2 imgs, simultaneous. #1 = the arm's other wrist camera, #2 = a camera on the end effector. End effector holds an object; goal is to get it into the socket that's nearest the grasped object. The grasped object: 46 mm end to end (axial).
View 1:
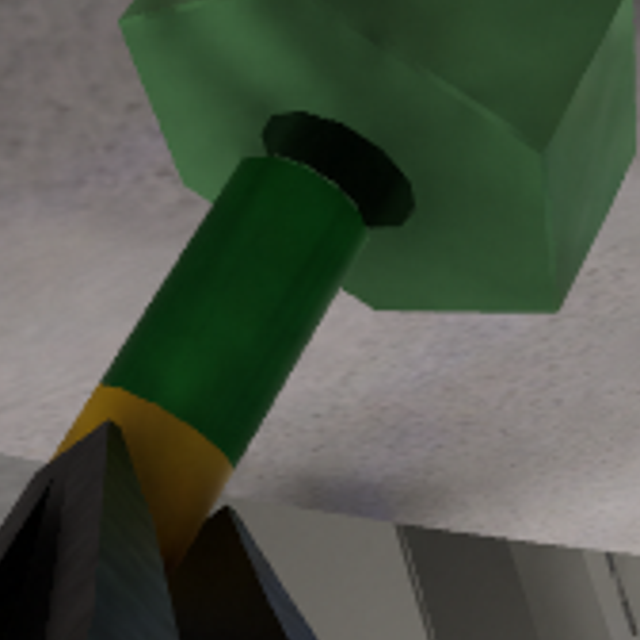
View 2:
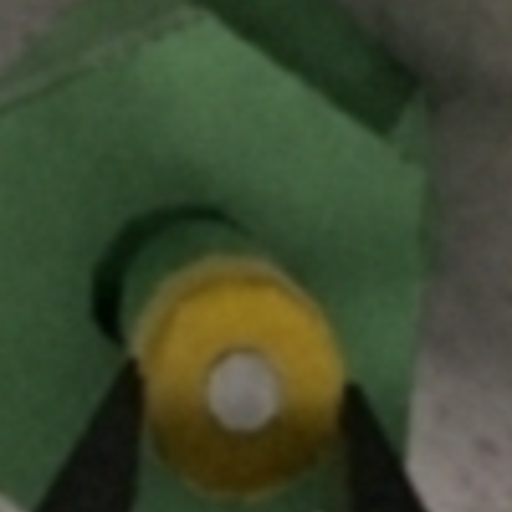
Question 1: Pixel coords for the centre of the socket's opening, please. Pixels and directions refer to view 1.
(337, 171)
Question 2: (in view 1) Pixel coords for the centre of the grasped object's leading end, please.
(305, 196)
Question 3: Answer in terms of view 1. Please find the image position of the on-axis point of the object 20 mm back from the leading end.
(215, 344)
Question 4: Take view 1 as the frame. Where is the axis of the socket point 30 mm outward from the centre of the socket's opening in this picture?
(202, 387)
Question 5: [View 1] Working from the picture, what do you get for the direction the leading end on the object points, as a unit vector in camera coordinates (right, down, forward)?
[0.46, -0.75, 0.48]
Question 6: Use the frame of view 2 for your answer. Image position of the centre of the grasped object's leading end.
(199, 303)
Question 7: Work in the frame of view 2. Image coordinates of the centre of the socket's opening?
(181, 299)
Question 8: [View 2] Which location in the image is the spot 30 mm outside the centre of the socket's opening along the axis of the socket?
(216, 364)
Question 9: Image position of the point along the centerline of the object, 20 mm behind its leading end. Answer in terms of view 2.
(216, 335)
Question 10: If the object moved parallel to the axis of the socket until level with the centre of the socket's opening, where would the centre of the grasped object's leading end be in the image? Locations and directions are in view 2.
(194, 294)
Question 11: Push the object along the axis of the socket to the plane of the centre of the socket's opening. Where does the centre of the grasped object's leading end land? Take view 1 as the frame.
(326, 164)
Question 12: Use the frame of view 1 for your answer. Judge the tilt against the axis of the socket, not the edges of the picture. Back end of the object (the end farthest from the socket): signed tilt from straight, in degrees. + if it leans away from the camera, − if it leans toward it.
3.2°
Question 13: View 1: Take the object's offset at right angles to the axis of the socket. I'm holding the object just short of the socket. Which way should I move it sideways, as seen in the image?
Right.
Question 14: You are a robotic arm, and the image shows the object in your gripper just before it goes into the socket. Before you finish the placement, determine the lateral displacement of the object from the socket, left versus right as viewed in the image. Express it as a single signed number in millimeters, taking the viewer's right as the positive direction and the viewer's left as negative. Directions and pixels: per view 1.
-1.5 mm
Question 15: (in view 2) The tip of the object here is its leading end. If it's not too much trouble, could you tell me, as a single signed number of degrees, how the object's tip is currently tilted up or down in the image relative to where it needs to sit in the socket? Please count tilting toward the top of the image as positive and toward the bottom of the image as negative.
-2.4°
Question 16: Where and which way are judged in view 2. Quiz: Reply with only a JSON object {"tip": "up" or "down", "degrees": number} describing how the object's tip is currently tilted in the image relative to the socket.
{"tip": "down", "degrees": 2.4}
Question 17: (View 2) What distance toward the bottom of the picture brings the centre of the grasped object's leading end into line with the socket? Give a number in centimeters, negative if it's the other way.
0.05
